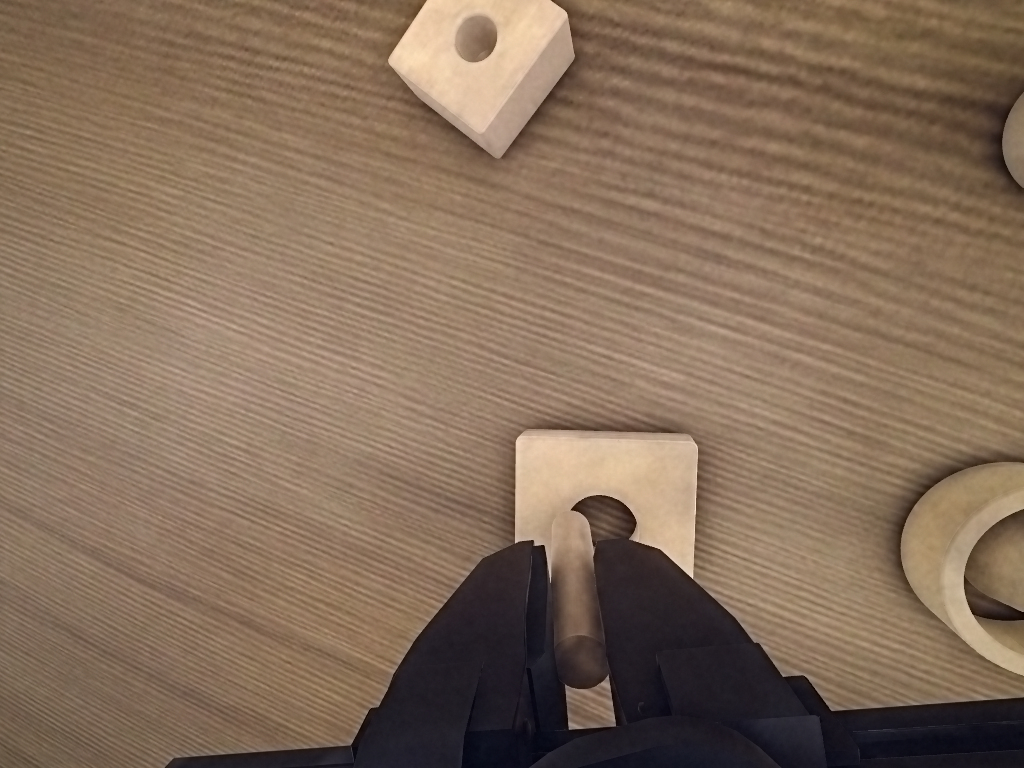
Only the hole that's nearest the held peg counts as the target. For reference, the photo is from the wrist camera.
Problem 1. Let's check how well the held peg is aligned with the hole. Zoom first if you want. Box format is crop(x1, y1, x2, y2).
crop(460, 450, 660, 650)
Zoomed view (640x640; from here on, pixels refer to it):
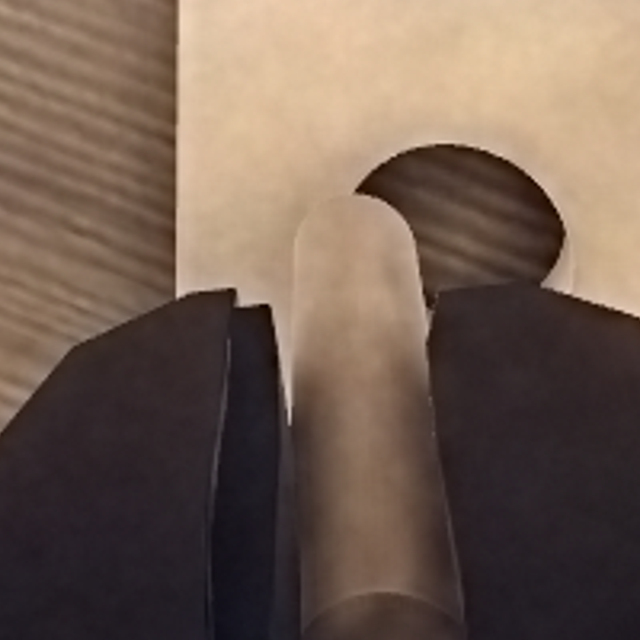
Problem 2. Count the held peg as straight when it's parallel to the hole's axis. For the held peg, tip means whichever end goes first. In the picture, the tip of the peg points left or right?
left
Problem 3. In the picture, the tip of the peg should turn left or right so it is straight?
right
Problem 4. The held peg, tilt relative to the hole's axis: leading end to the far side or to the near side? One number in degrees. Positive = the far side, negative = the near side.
-1.0
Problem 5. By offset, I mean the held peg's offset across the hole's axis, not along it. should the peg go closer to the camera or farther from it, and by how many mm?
farther from the camera, 0.8 mm
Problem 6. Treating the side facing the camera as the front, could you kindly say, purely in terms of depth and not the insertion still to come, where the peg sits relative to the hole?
In front of it
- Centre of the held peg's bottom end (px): (354, 247)
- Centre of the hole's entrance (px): (451, 259)
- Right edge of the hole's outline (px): (569, 287)
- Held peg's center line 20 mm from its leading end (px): (364, 385)
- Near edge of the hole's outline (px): (472, 148)
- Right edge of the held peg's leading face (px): (414, 258)
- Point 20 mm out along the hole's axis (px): (438, 381)
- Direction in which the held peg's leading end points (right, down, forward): [0.09, -0.14, 0.99]
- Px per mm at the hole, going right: 13.5
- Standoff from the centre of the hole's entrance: 4.1 mm
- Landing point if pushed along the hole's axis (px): (359, 226)
